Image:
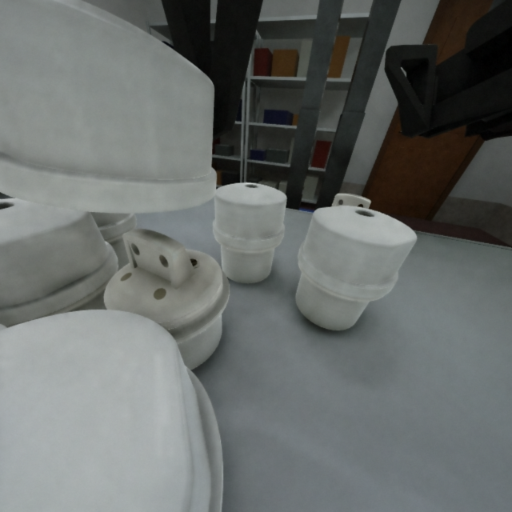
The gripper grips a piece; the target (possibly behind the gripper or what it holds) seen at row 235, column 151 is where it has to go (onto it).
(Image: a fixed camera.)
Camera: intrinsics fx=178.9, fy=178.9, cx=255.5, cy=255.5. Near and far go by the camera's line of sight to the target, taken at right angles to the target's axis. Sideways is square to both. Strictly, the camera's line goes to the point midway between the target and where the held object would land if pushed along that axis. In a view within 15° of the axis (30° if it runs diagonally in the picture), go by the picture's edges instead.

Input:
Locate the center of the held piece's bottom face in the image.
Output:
(129, 179)
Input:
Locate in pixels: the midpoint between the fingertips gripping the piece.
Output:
(125, 113)
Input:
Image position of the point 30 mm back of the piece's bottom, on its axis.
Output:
(103, 30)
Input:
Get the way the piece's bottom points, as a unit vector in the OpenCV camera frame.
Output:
[-0.20, 0.82, 0.54]
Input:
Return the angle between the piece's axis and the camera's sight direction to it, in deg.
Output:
74.9°
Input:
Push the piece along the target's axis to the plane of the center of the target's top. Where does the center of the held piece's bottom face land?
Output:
(144, 229)
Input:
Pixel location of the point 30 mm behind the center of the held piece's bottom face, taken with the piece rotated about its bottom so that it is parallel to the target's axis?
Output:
(83, 25)
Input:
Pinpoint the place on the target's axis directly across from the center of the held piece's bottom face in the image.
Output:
(137, 183)
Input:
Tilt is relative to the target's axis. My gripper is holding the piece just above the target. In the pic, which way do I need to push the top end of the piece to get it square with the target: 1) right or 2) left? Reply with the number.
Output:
2
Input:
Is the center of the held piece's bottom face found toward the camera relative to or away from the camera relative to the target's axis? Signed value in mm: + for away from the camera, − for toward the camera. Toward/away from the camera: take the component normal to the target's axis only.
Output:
5.5
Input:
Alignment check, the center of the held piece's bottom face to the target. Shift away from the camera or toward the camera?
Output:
Toward
